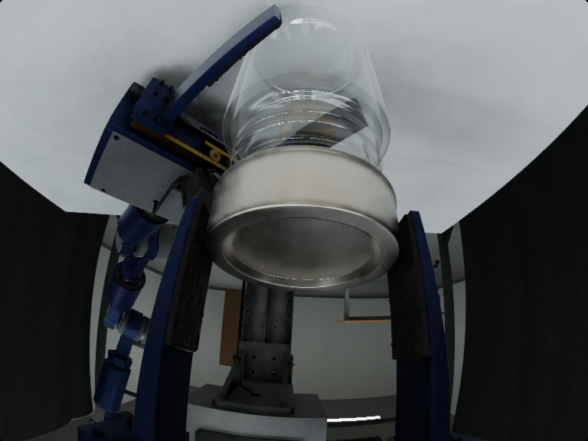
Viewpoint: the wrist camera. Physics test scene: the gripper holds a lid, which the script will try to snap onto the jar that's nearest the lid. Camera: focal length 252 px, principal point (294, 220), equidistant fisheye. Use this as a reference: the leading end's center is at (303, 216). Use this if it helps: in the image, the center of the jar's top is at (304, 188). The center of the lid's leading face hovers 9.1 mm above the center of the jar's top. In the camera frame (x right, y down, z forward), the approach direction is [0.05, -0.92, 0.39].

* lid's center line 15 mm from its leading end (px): (302, 249)
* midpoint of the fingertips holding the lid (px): (303, 224)
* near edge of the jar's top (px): (306, 136)
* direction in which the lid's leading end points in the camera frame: [0.05, -0.83, 0.55]
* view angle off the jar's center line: 59 degrees
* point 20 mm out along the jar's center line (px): (302, 236)
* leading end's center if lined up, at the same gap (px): (303, 209)
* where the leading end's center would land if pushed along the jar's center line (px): (304, 196)
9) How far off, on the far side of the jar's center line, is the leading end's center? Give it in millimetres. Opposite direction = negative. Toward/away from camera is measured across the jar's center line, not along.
6.1
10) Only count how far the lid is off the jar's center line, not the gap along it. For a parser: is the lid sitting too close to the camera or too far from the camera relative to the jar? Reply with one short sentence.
It is too far from the camera.
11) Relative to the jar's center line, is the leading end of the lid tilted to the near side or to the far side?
far side
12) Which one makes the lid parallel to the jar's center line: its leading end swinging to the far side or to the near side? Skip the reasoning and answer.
near side
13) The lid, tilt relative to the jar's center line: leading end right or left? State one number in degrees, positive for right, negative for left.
0
